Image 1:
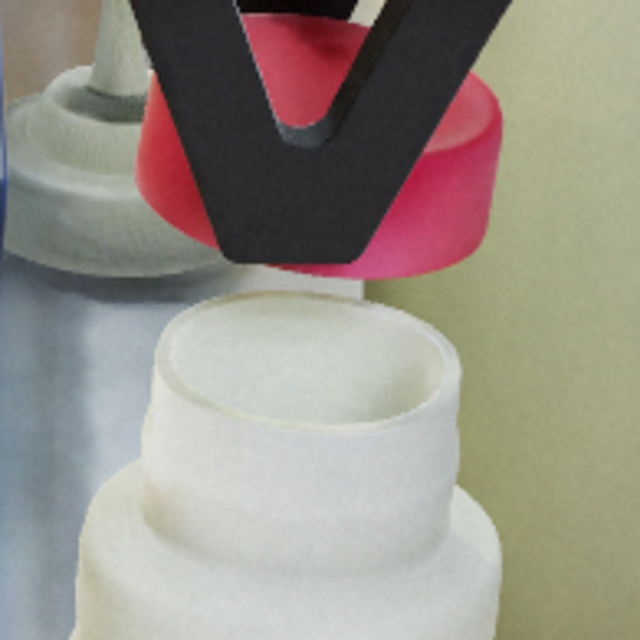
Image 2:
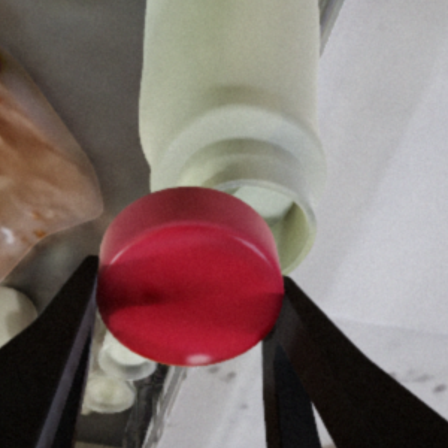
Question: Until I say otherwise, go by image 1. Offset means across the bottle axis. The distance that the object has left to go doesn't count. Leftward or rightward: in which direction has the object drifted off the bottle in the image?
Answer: Leftward
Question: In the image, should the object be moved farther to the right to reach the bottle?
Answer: Yes
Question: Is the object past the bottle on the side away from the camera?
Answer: Yes
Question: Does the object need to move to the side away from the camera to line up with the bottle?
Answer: No
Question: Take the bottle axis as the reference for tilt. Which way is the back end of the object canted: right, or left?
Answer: It's canted right.
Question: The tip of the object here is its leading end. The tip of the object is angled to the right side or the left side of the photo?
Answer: It is angled to the left side.
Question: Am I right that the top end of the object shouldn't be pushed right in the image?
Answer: Yes
